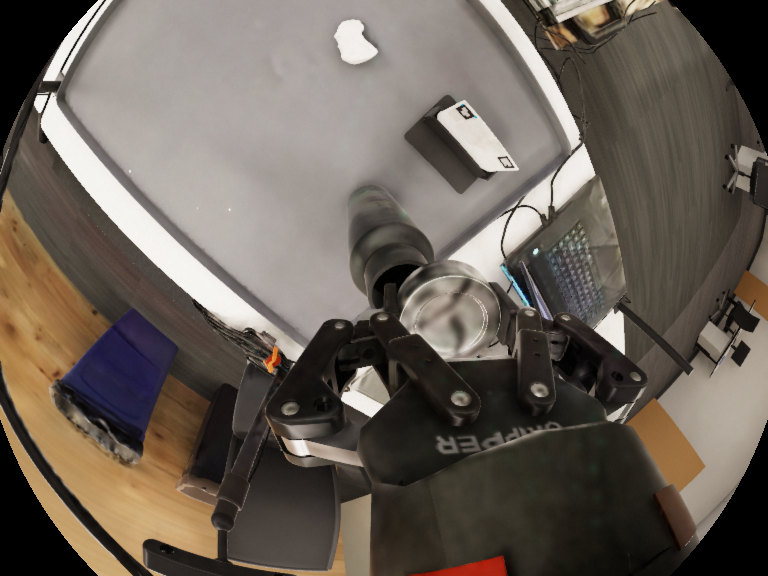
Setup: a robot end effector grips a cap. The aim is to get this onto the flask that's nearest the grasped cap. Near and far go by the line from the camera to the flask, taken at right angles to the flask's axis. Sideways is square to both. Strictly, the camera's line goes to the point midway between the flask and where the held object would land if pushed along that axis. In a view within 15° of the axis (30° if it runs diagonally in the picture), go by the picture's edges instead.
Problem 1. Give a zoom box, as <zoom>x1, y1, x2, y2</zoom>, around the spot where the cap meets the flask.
<zoom>300, 160, 540, 400</zoom>
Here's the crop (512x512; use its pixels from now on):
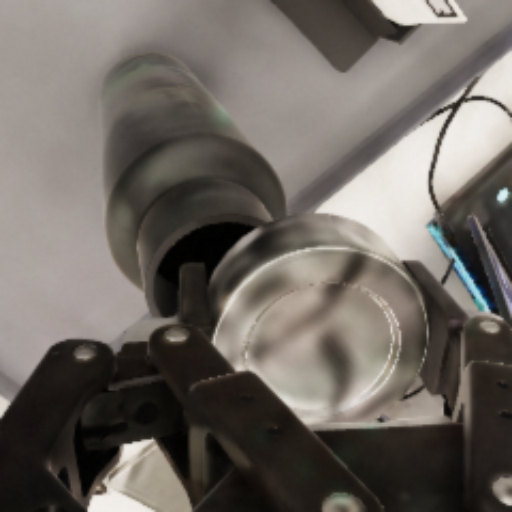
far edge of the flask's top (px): [251, 339]
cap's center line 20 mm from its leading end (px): [320, 349]
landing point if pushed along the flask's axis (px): [277, 260]
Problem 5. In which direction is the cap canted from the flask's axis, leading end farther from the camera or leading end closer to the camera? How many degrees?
farther, 7 degrees
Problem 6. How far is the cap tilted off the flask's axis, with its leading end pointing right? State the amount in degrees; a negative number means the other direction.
6
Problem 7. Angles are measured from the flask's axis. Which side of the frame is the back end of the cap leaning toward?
Left
